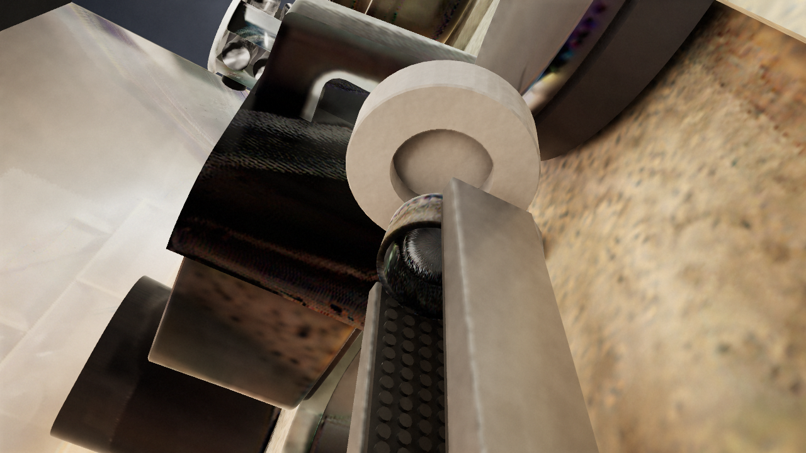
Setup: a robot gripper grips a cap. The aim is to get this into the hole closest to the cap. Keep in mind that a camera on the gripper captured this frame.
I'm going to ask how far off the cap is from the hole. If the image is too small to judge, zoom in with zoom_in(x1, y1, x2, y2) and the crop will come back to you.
zoom_in(340, 130, 580, 370)
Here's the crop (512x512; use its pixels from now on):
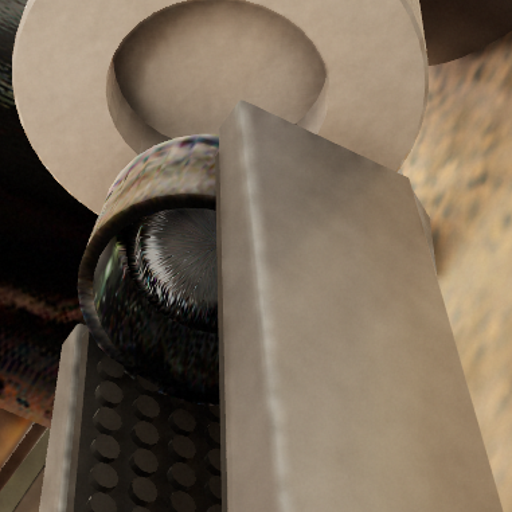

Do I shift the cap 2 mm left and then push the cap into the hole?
No. Swing the cap's tail end 7 degrees right and 4 degrees away from the camera, pivoting on its leading end. Then make that move, and guide it straight in.
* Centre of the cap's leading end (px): (222, 234)
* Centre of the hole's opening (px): (216, 95)
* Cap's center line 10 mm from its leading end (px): (208, 285)
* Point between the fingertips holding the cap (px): (225, 282)
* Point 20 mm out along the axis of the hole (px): (208, 184)
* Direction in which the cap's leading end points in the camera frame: [0.22, -0.56, 0.80]

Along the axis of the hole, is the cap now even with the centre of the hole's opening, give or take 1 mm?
No
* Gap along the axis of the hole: 29 mm
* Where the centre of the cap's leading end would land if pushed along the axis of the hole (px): (233, 99)
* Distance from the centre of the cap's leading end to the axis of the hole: 2 mm
